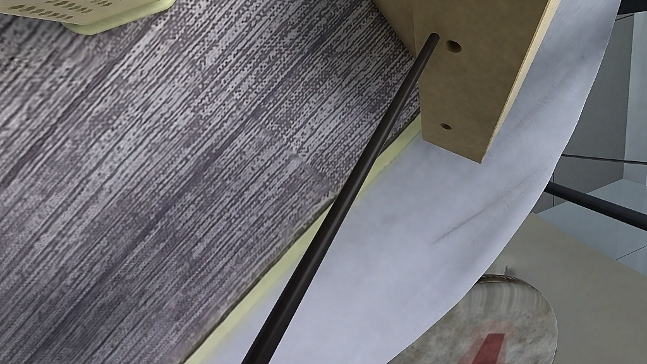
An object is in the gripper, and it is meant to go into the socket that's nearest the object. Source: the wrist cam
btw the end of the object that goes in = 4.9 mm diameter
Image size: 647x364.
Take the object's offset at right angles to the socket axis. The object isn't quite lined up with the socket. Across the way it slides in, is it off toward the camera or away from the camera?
toward

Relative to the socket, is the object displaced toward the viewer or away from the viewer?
Toward the viewer

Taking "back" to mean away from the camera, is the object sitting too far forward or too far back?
too far forward

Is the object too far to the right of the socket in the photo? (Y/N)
N

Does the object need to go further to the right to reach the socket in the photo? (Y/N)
Y
